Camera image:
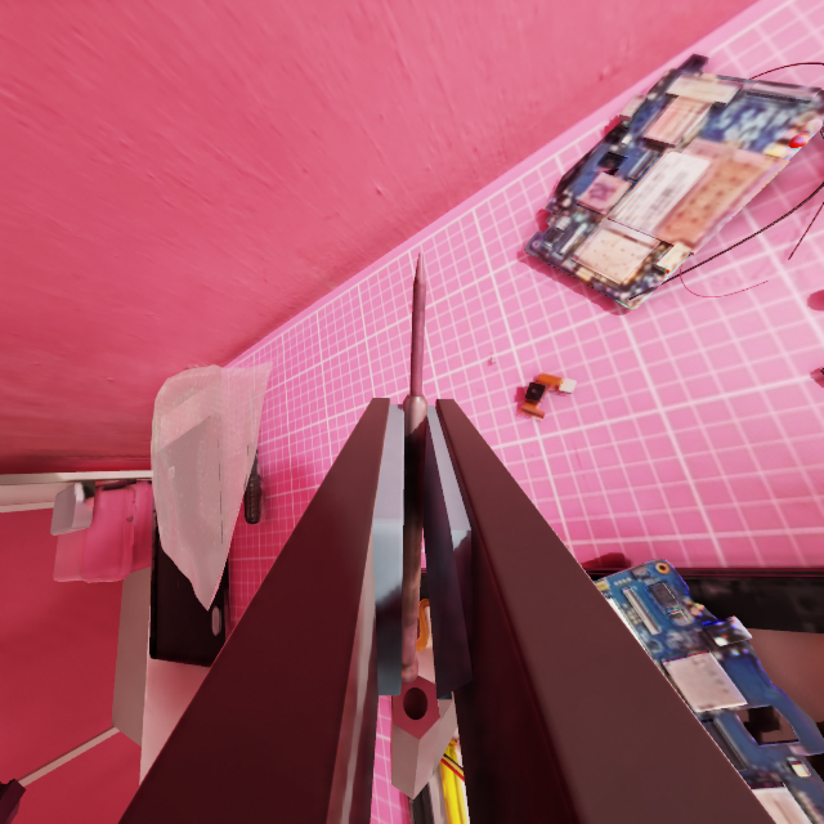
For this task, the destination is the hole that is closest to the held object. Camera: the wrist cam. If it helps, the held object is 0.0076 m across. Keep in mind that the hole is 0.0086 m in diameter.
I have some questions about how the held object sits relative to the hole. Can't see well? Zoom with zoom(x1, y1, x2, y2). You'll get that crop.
zoom(260, 540, 520, 800)
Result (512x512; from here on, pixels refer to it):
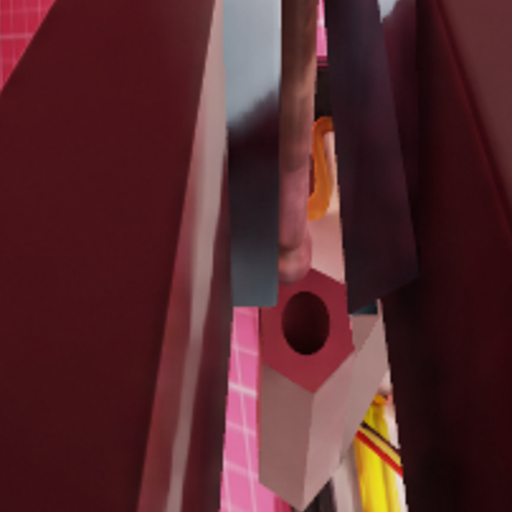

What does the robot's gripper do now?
Tilt the held object's back end 4.2° towards the camera, pivoting on its leading end. Shift the held object 3.9 mm right and 5.3 mm away from the camera. Then guide it straight in.
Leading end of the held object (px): [286, 257]
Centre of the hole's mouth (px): [305, 322]
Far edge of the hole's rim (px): [307, 291]
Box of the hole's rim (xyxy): [281, 291, 330, 355]
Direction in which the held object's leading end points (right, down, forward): [-0.03, 0.95, 0.30]
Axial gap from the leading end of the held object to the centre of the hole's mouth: 28.9 mm
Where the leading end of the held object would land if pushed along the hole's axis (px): [280, 359]
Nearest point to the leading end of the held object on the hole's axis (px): [314, 220]
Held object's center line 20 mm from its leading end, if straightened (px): [291, 170]
